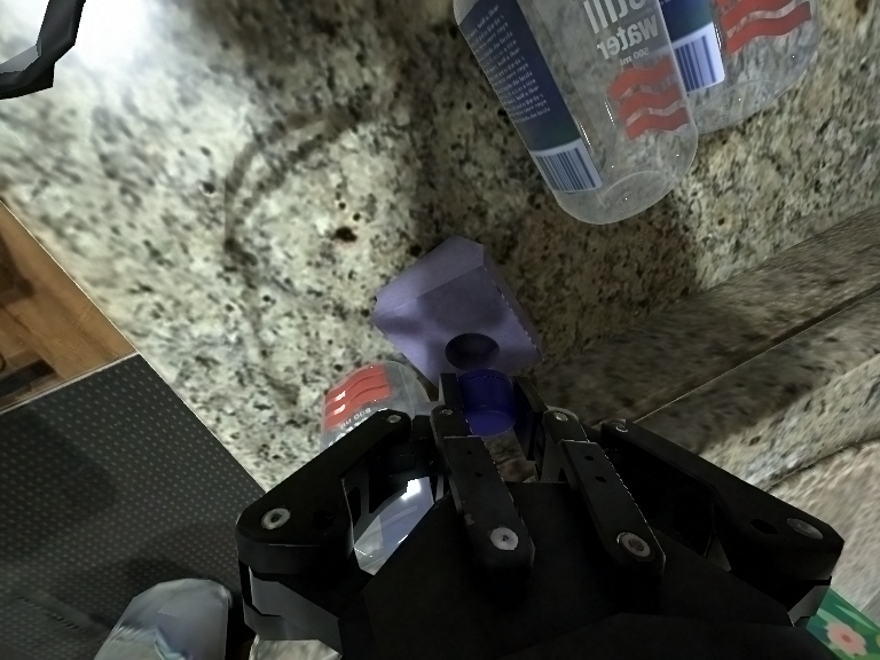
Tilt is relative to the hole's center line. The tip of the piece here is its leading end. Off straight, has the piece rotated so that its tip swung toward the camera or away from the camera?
Toward the camera
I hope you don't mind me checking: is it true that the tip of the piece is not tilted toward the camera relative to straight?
No
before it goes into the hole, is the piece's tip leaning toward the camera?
yes
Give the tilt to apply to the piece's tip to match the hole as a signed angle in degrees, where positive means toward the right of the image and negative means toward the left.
+4°
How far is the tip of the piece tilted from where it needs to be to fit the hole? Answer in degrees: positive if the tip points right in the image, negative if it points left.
-4°
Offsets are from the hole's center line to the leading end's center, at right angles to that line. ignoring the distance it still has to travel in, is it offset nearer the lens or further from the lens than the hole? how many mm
nearer the lens, 9.4 mm
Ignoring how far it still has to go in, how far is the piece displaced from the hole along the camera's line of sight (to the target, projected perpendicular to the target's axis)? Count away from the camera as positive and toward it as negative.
-9.4 mm
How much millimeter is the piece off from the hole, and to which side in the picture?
5.2 mm to the right
